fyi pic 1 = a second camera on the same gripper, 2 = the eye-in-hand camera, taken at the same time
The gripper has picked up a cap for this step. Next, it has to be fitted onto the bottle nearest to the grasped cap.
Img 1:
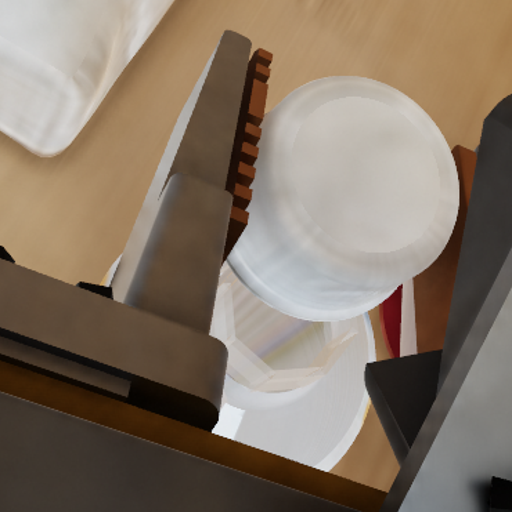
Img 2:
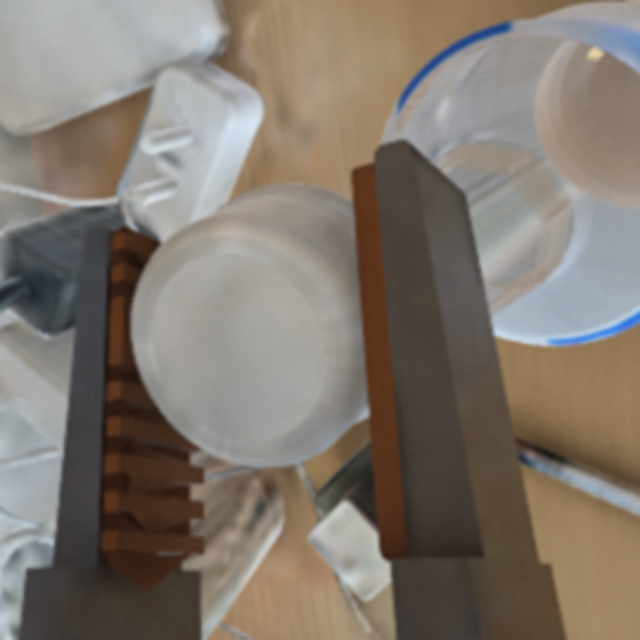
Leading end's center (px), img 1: (314, 212)
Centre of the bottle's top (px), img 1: (291, 308)
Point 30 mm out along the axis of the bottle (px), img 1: (352, 260)
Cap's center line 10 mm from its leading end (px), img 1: (344, 190)
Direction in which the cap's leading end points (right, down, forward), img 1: [-0.45, 0.38, 0.81]
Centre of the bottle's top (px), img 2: (466, 237)
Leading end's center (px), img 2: (298, 306)
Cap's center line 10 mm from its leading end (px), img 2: (262, 329)
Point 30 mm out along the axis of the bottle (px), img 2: (389, 294)
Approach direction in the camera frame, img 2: [0.55, -0.22, 0.80]
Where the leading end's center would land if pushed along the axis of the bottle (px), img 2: (408, 236)
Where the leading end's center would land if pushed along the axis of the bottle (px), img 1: (246, 280)
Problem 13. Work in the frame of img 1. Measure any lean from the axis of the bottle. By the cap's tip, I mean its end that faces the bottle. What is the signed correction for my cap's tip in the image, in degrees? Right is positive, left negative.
5°
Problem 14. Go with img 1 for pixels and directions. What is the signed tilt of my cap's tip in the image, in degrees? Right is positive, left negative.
-5°
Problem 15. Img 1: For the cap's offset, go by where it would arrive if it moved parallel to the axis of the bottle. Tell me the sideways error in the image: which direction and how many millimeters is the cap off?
Left, 8.0 mm
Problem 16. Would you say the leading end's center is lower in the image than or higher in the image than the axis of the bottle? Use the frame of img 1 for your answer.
Higher
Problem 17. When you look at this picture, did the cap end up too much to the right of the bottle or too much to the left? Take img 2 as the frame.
left
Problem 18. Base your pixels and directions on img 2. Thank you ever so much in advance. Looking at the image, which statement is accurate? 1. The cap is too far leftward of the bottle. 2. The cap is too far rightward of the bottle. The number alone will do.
1
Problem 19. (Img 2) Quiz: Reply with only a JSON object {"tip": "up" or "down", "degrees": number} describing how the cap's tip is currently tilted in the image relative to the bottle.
{"tip": "down", "degrees": 3}
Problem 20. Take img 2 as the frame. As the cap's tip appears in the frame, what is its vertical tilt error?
Tip tilted down
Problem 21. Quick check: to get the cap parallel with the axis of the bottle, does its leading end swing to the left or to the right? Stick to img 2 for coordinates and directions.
Right
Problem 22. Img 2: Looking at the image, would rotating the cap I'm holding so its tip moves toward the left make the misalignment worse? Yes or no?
Yes
